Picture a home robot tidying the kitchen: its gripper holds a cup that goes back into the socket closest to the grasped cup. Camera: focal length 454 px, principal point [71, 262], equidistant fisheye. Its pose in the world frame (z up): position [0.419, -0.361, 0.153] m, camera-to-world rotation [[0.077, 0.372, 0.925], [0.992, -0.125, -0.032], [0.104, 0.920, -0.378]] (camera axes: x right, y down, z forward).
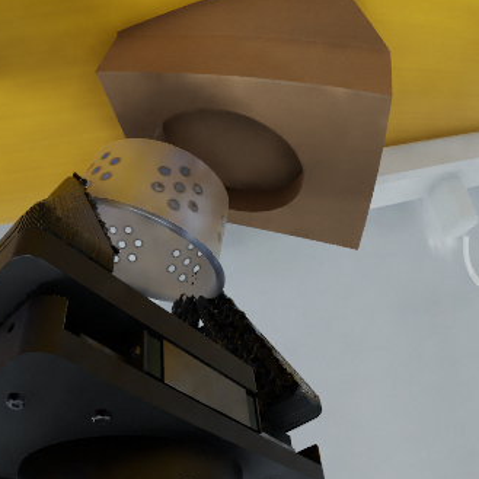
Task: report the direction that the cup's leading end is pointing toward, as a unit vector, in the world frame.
[0.03, 0.50, -0.87]
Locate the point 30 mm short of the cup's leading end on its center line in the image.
[136, 245]
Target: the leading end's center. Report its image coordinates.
[160, 185]
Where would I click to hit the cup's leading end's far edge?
[151, 218]
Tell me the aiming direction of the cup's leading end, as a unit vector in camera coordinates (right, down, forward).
[0.40, -0.85, 0.34]
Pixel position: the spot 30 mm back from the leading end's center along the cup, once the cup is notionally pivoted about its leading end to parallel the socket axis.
[135, 245]
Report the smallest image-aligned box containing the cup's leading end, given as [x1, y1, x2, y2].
[95, 135, 229, 225]
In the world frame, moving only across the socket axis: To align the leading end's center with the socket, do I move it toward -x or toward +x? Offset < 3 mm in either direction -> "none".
-x
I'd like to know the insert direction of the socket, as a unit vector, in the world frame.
[0.00, 0.51, -0.86]
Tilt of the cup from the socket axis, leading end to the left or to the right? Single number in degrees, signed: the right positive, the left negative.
-1
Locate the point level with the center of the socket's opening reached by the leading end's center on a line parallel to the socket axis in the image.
[173, 154]
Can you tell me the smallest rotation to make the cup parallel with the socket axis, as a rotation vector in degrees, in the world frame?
[1, 1, 1]
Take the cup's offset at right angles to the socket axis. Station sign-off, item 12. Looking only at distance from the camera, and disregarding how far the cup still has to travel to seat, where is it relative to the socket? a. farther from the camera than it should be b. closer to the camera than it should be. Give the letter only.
a
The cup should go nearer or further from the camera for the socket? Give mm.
Nearer, 6.4 mm.
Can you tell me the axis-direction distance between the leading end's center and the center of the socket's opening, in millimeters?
17.3 mm
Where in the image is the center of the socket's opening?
[226, 165]
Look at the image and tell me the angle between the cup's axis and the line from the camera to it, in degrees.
57°
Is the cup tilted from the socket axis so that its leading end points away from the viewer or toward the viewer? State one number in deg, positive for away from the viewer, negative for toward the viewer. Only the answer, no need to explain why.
1
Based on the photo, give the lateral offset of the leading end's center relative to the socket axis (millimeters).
24.0 mm
